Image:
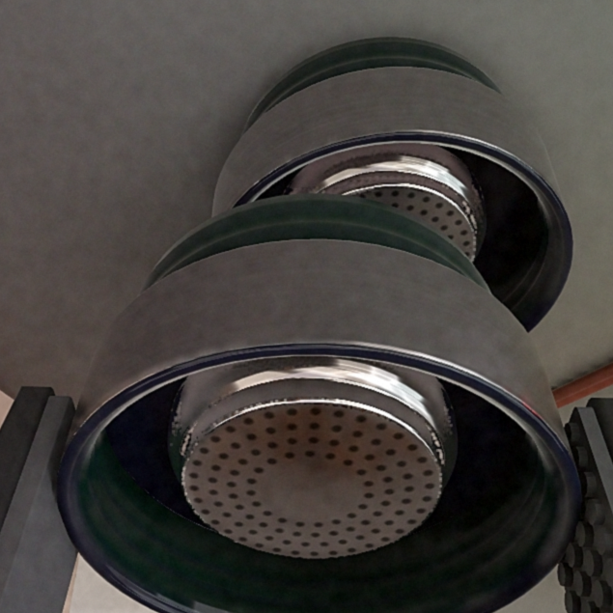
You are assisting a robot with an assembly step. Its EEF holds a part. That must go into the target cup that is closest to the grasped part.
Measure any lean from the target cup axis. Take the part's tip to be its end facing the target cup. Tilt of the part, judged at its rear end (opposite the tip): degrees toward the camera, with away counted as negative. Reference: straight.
8.5°
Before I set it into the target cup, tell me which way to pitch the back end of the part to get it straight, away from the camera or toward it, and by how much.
Away from the camera by 8.5°
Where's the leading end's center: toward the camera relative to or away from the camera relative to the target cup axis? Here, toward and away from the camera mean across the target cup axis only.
toward
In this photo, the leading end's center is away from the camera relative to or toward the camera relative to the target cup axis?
toward
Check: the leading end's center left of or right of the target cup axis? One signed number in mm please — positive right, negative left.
-13.6
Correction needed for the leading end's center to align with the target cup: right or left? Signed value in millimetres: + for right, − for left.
13.6
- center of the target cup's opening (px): (383, 285)
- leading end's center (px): (310, 345)
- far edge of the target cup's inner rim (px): (383, 384)
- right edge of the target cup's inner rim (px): (561, 272)
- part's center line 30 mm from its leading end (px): (309, 490)
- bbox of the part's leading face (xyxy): [137, 191, 492, 456]
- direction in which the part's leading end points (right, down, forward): [0.07, -0.70, 0.71]
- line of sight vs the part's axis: 42.5°
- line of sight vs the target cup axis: 46.7°
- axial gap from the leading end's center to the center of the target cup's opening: 20.5 mm
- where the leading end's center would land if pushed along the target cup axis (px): (309, 260)
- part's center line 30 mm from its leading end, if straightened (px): (311, 506)
